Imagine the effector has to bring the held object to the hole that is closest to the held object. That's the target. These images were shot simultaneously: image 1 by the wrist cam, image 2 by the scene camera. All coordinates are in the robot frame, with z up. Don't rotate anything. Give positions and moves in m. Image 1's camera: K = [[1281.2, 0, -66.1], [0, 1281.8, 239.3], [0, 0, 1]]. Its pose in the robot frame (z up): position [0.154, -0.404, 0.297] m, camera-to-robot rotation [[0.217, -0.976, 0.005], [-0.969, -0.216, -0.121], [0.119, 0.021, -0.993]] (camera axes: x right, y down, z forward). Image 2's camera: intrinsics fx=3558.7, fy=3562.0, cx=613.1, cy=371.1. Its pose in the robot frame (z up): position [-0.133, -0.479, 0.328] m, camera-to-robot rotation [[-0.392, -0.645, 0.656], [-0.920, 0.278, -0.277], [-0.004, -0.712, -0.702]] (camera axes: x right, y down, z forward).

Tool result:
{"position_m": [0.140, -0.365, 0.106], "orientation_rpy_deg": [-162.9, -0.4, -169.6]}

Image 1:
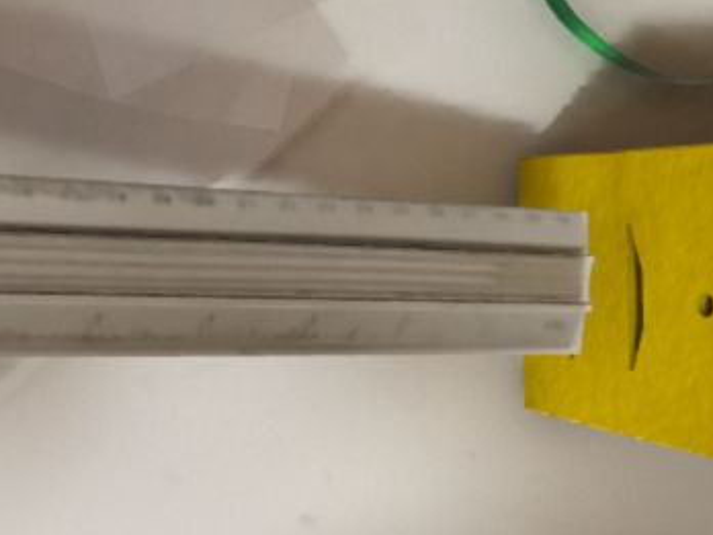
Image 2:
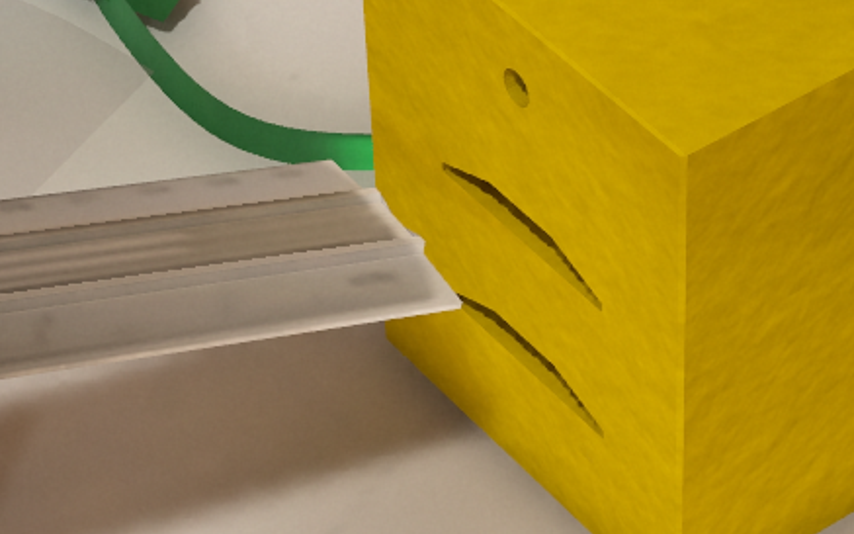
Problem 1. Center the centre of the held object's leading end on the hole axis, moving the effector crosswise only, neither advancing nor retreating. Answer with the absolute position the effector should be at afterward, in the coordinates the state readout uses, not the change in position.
[0.136, -0.366, 0.100]
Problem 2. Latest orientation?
[-162.9, -0.4, -169.6]
